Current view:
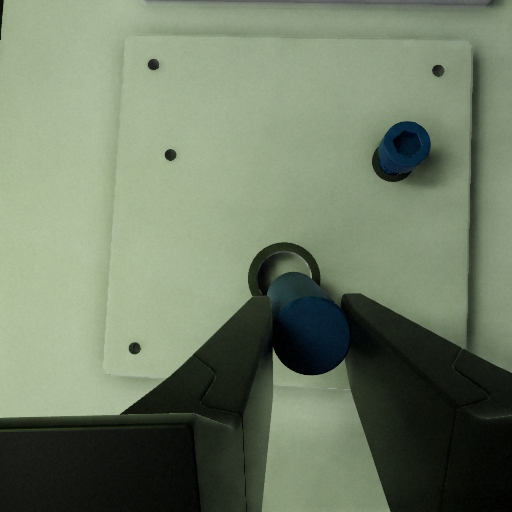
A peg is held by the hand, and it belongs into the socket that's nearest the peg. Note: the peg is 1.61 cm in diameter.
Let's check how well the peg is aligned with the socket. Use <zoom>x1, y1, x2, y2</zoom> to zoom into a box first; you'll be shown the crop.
<zoom>170, 200, 360, 390</zoom>
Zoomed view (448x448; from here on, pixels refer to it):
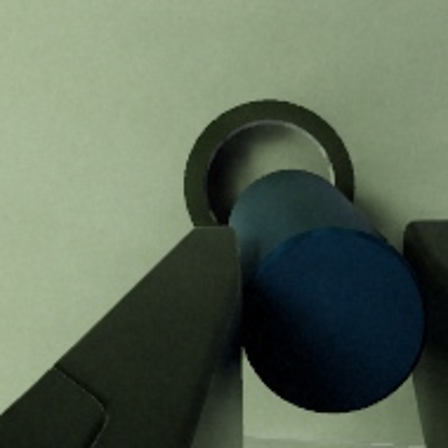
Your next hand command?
Swing the peg's tail end 3° to the left and 8° toward the top of the picture, pivoting on its leading end. Move the peg 2.8 mm to the left and 6.0 mm toward the top of the picture. Then slide it straight in.
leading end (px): (291, 231)
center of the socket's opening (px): (268, 184)
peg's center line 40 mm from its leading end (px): (323, 299)
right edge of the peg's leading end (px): (354, 231)
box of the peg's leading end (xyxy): [228, 169, 353, 293]
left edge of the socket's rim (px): (202, 185)
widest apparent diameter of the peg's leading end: 126 px
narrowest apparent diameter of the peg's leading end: 124 px
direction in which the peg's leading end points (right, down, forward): [0.00, -0.07, 1.00]
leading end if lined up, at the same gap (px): (268, 184)
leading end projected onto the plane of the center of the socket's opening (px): (290, 231)
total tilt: 8°
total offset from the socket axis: 6.6 mm
